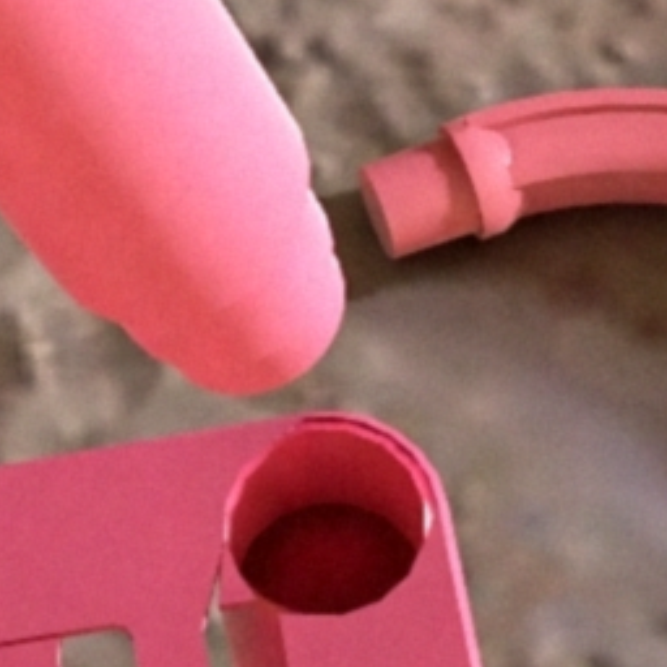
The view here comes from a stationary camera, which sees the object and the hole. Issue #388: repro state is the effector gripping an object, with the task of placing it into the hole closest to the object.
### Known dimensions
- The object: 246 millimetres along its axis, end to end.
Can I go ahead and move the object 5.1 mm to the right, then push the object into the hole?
No. Tilt the object's top 13.1° to the right, pivoting on its leading end. Then make that move, and slide it straight in.
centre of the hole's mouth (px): (324, 522)
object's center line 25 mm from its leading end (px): (169, 192)
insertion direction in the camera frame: [0.14, 0.38, 0.91]
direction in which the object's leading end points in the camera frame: [0.36, 0.36, 0.86]
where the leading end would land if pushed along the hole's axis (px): (276, 522)
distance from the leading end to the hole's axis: 5.1 mm
